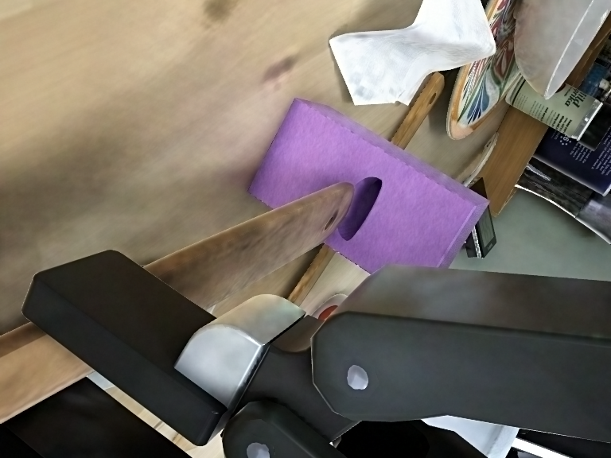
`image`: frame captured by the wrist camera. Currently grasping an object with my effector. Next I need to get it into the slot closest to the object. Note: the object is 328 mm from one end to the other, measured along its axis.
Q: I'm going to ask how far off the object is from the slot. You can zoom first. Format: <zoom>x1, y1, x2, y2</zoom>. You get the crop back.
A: <zoom>220, 90, 440, 310</zoom>
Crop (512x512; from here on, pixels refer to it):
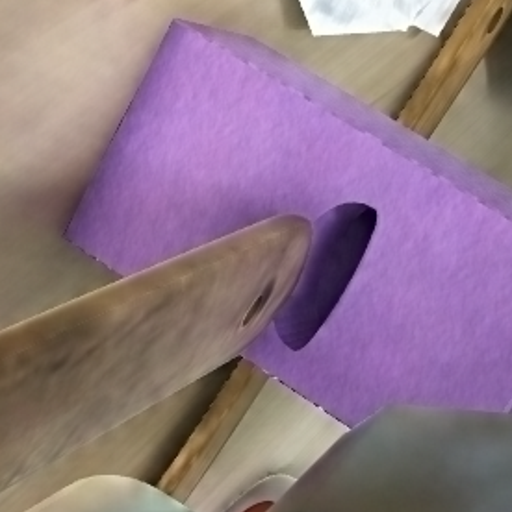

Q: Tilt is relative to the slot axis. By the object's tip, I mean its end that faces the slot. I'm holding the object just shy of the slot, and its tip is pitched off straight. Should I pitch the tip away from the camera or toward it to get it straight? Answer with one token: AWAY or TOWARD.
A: TOWARD

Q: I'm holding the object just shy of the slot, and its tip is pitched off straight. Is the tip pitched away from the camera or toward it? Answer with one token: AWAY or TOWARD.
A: AWAY

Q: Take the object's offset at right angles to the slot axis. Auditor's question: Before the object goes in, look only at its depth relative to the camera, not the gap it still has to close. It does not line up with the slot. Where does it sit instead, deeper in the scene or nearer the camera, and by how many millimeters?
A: Deeper in the scene, 8.1 mm

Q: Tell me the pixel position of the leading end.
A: [270, 273]

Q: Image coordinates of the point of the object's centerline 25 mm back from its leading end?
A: [224, 295]

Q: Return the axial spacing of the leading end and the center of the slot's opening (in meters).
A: 0.0021 m

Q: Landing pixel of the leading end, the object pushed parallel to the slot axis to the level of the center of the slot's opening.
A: [274, 272]
